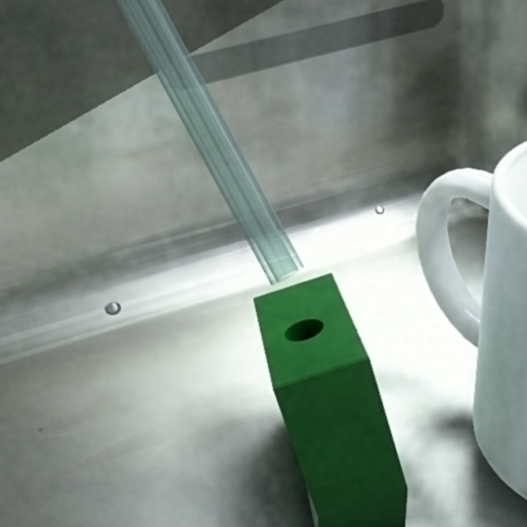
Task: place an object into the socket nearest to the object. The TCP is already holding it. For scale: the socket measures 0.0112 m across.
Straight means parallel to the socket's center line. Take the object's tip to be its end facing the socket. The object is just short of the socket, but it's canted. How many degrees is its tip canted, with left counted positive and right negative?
-10°
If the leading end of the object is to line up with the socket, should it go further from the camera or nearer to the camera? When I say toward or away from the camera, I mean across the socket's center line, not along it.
Further
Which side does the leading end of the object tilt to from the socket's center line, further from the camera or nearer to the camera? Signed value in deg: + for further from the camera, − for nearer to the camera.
-16
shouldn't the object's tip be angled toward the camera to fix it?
no
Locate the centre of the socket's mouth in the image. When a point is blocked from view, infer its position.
(303, 330)
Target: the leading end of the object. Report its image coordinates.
(287, 276)
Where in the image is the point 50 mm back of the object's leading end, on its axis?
(196, 106)
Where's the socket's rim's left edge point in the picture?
(284, 336)
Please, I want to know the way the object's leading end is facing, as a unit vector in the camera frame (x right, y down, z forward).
[0.47, 0.87, 0.12]
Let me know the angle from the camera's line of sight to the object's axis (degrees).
82°
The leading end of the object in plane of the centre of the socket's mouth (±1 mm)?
No
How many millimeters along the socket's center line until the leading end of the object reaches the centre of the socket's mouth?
19 mm
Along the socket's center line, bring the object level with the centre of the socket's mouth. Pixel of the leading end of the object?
(307, 335)
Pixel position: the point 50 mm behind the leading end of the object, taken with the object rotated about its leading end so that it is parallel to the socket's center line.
(229, 96)
